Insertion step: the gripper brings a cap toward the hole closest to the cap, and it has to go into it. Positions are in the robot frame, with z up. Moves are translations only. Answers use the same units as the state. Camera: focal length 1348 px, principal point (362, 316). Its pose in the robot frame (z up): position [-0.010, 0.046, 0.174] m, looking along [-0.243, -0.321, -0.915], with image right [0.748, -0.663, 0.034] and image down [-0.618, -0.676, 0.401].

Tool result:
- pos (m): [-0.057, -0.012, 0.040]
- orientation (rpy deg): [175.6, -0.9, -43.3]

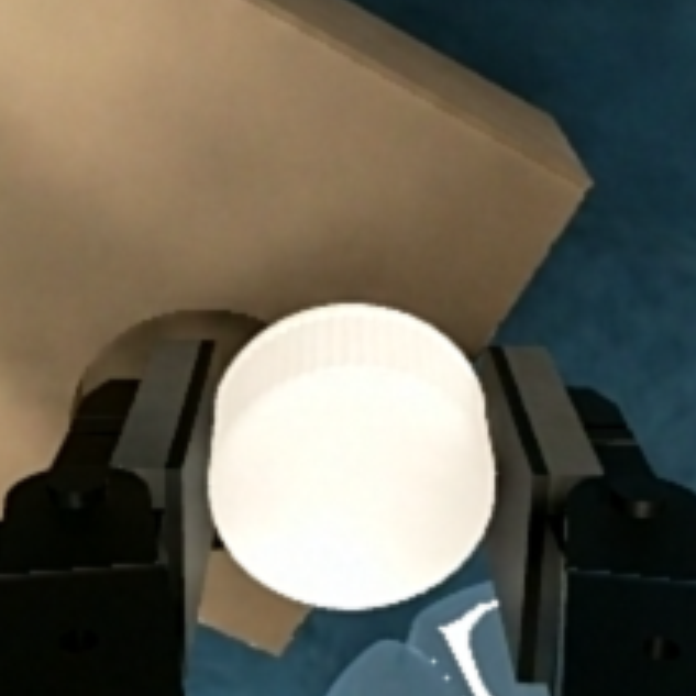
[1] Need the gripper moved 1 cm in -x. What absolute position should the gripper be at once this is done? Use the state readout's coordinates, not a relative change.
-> [-0.067, -0.012, 0.040]
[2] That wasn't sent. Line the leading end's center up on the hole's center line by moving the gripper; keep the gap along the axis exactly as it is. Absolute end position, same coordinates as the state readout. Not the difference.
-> [-0.073, -0.004, 0.040]
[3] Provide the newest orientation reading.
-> [175.6, -0.9, -43.3]
